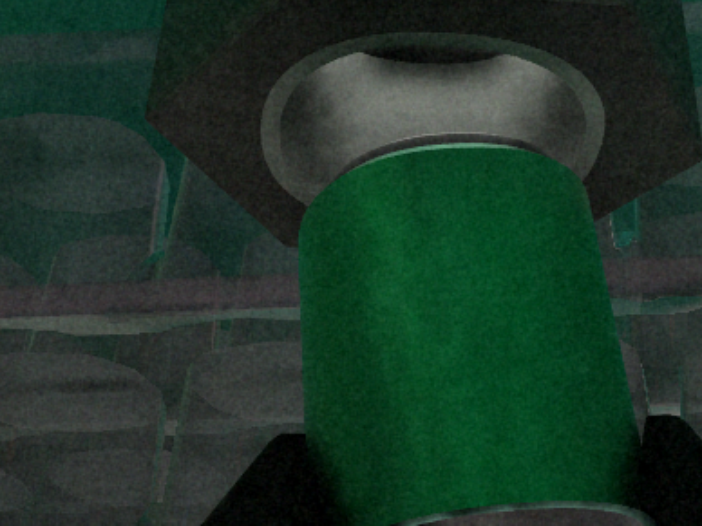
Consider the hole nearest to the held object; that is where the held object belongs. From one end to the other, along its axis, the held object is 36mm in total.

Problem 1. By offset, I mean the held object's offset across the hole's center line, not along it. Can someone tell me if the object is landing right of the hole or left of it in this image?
It's landing right of it.
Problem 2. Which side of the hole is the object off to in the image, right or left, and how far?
Right, 0.7 mm
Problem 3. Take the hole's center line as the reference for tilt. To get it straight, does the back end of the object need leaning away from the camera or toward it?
Away from the camera
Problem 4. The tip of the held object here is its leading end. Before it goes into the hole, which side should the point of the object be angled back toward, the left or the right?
It should be angled back toward the right.
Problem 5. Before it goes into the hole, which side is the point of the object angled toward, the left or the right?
It's angled toward the left.
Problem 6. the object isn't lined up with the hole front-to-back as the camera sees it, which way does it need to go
forward, toward the camera
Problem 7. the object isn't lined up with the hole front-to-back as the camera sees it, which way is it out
back, away from the camera
